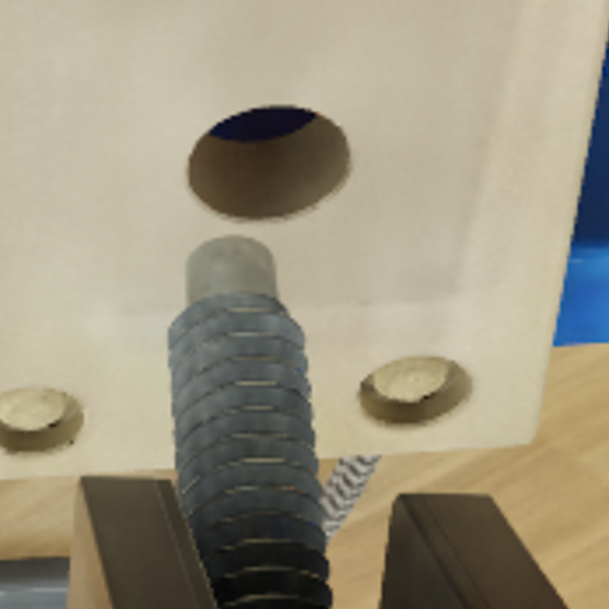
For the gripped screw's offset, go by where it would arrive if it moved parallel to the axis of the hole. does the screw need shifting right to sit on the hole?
yes

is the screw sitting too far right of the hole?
no

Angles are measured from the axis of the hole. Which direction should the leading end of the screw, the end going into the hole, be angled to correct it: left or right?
left

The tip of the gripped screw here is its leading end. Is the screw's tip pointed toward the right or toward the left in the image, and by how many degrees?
Toward the right, 2°

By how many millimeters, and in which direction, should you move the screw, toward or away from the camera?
4 mm away from the camera

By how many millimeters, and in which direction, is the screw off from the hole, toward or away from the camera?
4 mm toward the camera

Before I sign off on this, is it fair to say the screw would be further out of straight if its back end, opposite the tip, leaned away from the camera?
Yes

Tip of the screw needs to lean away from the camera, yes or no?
Yes

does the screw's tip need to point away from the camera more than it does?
yes
